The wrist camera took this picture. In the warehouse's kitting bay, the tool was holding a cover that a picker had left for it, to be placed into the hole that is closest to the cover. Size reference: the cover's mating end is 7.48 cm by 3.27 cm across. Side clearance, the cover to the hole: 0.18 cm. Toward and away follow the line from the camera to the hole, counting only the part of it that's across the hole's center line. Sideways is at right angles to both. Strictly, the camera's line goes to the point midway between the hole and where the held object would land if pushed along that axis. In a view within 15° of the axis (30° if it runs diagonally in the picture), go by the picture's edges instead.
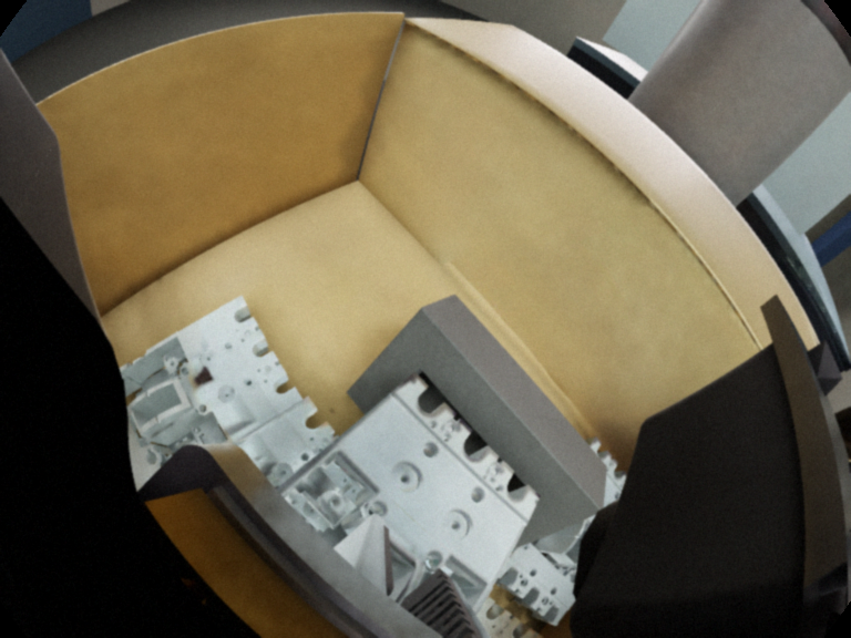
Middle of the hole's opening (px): (451,448)
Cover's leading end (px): (457,451)
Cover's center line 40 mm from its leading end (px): (404,517)
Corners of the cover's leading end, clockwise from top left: (414,371), (540,496), (492,512), (382,405)
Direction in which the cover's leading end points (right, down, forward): [0.54, -0.38, 0.75]
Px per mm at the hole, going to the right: 2.0
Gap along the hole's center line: 14 mm
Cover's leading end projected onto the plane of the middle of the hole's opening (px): (470,435)
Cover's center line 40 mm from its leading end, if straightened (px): (411,508)
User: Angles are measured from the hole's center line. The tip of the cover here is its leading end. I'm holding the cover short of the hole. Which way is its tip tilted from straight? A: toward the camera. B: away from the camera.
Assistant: A
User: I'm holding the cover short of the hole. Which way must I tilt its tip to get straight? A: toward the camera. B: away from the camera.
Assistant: B
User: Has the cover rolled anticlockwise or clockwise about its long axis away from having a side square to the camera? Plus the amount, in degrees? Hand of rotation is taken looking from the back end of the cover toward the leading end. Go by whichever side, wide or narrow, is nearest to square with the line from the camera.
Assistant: Clockwise, 14 degrees
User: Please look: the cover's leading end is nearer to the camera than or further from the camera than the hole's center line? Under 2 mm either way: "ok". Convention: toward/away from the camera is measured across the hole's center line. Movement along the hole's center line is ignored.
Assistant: Nearer
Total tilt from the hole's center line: 12 degrees
